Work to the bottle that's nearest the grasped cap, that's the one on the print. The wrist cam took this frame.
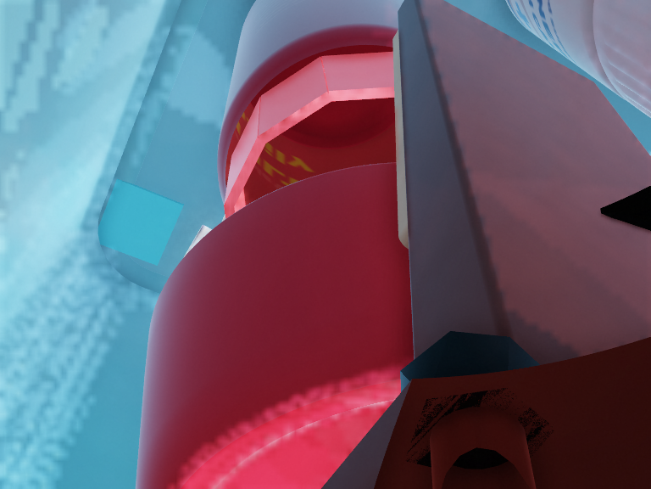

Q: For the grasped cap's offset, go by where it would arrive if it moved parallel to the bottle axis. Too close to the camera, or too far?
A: Too close.
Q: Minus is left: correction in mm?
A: 2.6 mm
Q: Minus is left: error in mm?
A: -2.6 mm
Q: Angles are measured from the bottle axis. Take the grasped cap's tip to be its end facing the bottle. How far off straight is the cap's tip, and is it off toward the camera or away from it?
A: 13°, toward the camera
